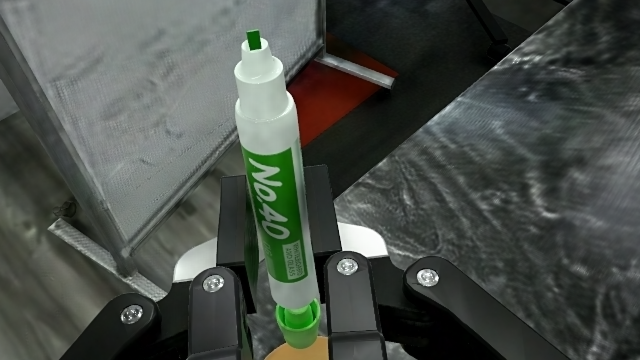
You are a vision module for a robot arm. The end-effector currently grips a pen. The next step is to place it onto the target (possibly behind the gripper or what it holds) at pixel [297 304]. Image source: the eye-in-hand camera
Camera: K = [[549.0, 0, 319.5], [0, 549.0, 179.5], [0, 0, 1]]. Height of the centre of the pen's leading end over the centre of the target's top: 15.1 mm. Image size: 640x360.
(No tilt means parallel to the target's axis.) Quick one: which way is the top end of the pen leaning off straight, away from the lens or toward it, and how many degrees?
Away from the lens, 4.4°

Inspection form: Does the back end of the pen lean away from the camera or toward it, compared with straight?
The back end leans 4.4° away from the camera.

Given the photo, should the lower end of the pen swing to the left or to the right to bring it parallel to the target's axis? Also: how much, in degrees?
1.0° left

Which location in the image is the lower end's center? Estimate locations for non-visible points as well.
(294, 289)

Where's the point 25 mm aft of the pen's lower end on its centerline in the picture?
(288, 251)

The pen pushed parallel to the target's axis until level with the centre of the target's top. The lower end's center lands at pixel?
(296, 306)
